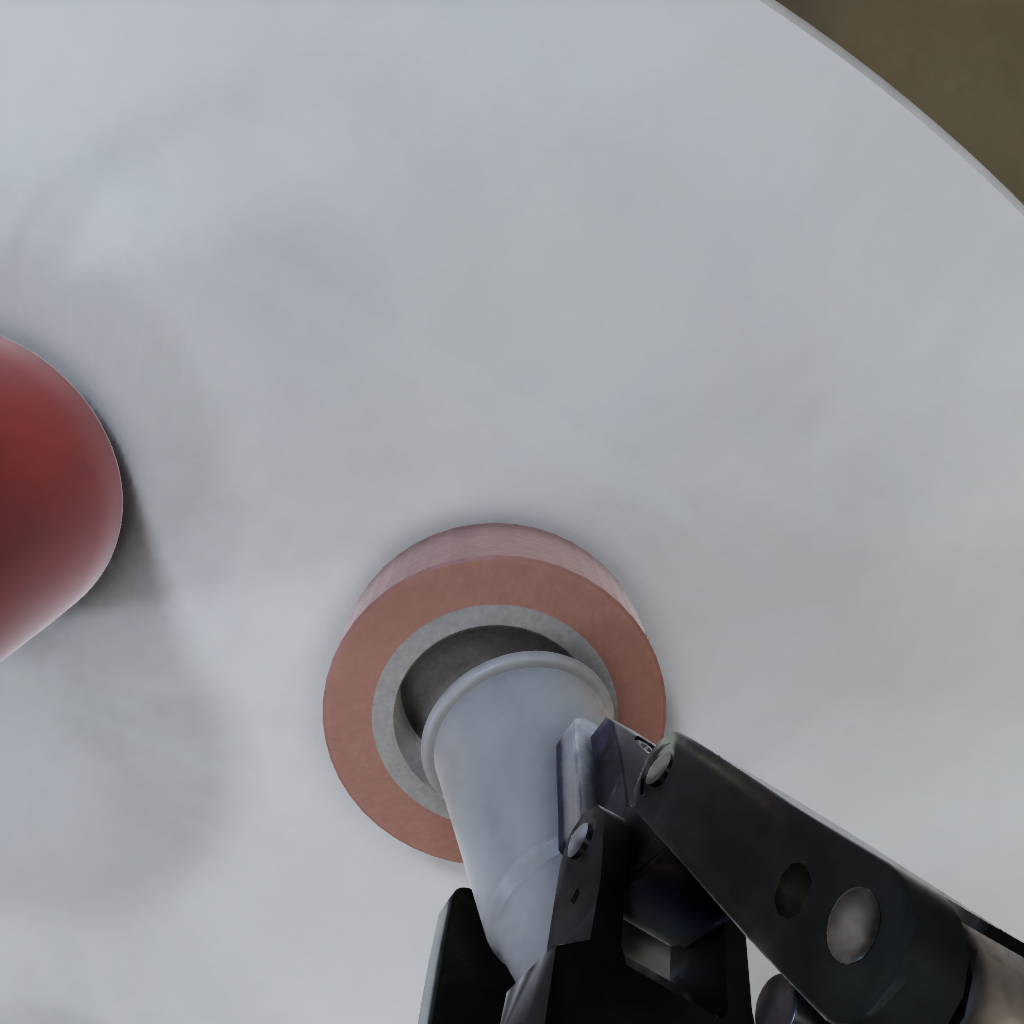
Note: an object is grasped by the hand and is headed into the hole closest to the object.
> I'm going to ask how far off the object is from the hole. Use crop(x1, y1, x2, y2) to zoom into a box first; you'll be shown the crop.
crop(280, 440, 740, 900)
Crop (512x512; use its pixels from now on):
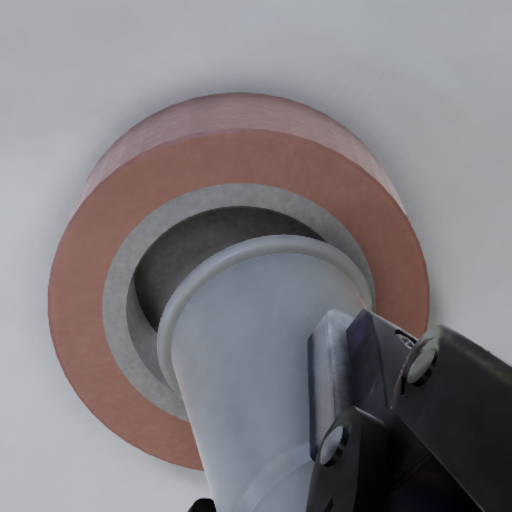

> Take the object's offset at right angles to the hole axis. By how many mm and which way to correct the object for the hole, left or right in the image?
5 mm left

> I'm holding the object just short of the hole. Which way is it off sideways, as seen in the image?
Right.

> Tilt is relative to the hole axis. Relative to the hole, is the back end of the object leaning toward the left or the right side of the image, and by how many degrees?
Toward the right side, 13 degrees

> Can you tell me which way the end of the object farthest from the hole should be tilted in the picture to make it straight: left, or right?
Left

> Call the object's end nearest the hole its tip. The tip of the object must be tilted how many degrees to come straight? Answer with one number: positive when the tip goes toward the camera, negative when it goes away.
-10°

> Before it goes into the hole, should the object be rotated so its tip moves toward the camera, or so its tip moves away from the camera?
It should be rotated so its tip moves away from the camera.

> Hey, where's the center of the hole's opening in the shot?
x=239, y=311

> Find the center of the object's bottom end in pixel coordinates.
x=264, y=323

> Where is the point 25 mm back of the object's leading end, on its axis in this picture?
x=297, y=407

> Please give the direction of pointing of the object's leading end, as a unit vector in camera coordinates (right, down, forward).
[-0.25, -0.40, 0.88]

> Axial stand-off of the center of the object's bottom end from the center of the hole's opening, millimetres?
7 mm

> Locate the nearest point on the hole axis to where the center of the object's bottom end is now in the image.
x=240, y=327

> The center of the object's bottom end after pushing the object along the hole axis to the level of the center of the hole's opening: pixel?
x=263, y=307

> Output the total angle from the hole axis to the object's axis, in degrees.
16 degrees
